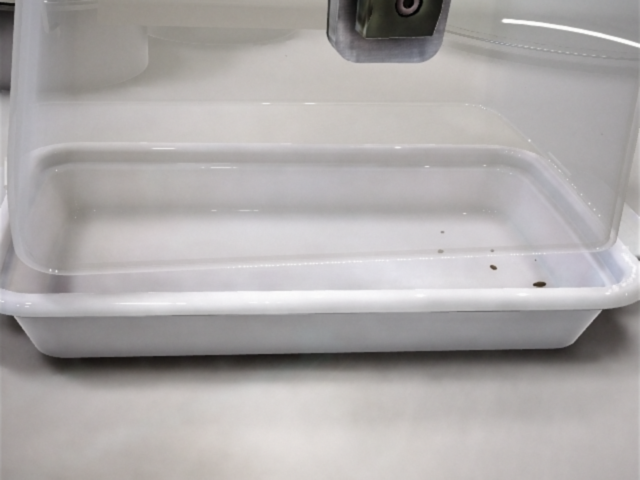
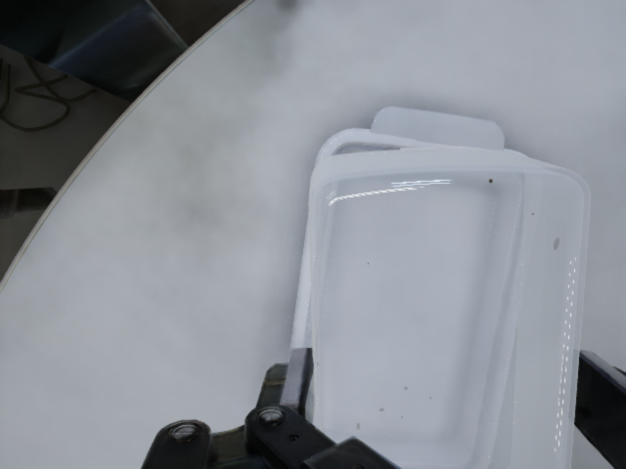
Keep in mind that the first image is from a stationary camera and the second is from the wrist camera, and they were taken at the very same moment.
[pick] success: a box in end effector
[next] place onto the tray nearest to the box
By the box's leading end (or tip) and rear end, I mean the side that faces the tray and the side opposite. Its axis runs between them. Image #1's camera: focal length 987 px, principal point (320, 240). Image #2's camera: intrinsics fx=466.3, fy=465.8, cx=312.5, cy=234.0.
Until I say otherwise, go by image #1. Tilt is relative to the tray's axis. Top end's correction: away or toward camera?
away
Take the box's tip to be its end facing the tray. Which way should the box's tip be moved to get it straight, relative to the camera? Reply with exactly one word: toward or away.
toward
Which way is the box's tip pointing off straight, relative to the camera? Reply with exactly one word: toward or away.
away
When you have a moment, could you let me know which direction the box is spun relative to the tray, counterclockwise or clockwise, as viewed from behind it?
Counterclockwise
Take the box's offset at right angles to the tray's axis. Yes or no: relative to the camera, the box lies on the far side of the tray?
Yes
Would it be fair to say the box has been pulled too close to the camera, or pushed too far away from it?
pushed
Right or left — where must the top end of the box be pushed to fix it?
It must be pushed to the left.
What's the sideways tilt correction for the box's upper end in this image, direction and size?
Left, 4°
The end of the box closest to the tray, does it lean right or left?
It leans left.
